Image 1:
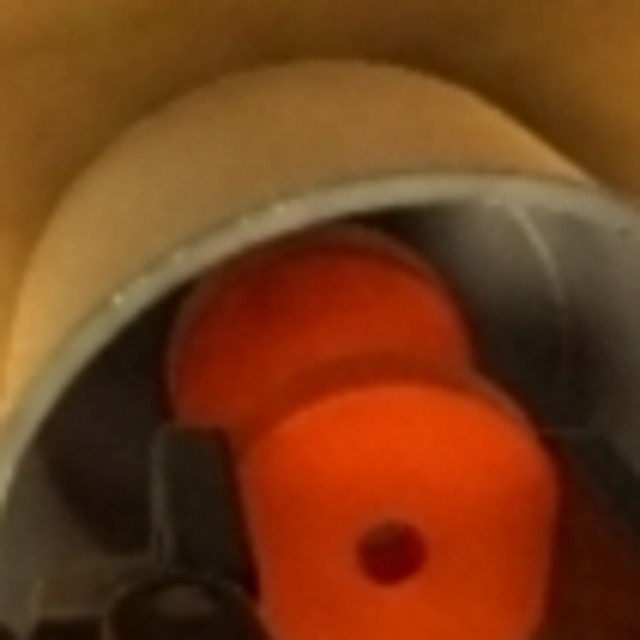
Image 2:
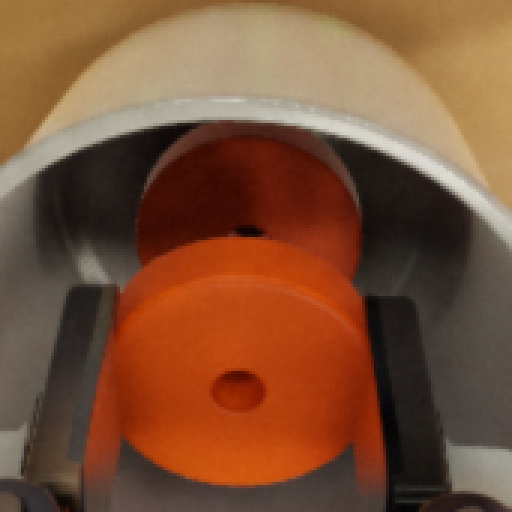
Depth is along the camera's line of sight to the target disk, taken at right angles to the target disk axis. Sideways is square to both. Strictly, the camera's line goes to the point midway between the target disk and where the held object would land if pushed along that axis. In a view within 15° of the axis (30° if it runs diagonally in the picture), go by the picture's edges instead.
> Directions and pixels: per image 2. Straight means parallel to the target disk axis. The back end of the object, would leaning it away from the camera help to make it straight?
No

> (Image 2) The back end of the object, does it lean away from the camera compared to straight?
Yes
